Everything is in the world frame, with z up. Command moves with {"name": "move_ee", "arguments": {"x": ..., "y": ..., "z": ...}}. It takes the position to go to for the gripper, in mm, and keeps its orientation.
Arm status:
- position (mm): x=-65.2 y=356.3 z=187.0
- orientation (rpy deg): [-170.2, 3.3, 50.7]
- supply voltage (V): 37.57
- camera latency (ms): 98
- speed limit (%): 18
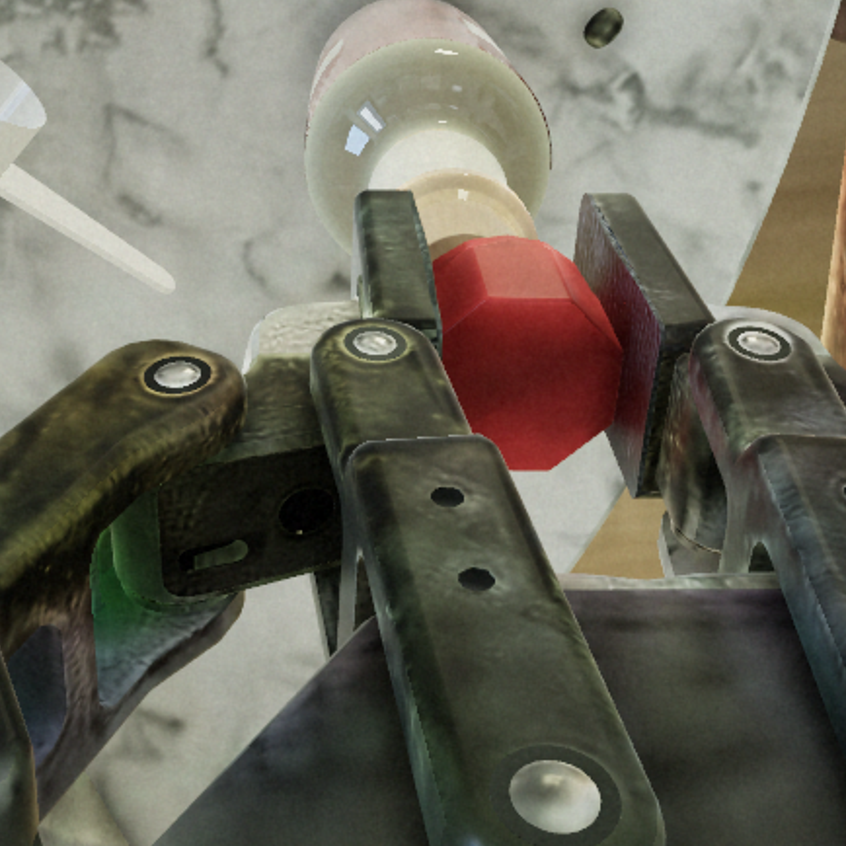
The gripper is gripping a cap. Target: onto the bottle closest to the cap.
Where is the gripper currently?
x=-65.2 y=356.3 z=187.0
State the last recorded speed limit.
18%
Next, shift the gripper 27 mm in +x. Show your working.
Now at x=-65.2 y=356.3 z=187.0
Move by x=27.0 y=0.0 z=0.0
x: -65.2 + 27.0 = -38.2
y: 356.3 + 0.0 = 356.3
z: 187.0 + 0.0 = 187.0
Answer: {"name": "move_ee", "arguments": {"x": -38.2, "y": 356.3, "z": 187.0}}
